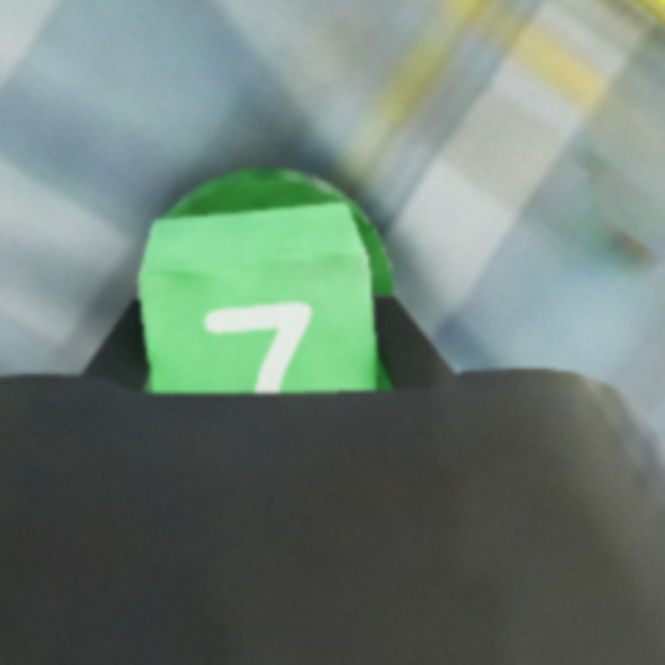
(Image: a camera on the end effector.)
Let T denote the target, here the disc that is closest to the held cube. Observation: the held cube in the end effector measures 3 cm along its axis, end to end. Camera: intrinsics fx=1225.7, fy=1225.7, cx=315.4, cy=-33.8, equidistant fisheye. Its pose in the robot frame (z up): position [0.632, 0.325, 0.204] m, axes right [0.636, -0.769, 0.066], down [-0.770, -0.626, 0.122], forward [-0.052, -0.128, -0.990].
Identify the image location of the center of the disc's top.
[267, 301]
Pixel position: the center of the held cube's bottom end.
[259, 302]
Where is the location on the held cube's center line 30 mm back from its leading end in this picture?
[264, 373]
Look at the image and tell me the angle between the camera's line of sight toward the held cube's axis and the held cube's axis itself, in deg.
18°
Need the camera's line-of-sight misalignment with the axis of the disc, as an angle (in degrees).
23°
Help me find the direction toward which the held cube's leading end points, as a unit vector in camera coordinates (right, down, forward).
[-0.06, -0.04, 1.00]
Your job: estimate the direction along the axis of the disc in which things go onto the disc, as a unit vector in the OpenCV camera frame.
[-0.07, -0.12, 0.99]
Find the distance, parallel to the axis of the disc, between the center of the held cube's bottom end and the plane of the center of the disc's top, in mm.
19.9 mm
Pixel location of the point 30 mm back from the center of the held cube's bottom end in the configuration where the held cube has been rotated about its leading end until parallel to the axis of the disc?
[264, 389]
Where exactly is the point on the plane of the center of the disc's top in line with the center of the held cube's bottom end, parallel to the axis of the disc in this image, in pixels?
[256, 257]
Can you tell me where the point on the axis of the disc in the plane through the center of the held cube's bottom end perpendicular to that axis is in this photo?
[270, 349]
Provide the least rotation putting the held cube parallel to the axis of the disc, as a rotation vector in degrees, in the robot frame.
[3, -3, 0]
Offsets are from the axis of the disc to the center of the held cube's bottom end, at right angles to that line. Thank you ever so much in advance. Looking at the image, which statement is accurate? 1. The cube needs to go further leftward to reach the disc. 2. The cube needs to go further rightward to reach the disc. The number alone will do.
2
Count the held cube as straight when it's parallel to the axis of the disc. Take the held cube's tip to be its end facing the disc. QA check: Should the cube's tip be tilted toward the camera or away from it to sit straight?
The tip should be tilted 5° toward the camera.
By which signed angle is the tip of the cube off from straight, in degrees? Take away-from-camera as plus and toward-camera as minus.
+5°
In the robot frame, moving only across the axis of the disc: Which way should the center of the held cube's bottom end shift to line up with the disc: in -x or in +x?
-x
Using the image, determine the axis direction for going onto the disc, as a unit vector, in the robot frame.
[0.00, 0.00, -1.00]
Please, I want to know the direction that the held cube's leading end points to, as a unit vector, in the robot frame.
[-0.06, -0.05, -1.00]
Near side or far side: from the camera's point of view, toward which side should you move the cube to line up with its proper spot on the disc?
Far side
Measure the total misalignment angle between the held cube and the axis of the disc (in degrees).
5°
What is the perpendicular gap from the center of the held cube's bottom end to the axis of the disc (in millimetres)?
8.2 mm
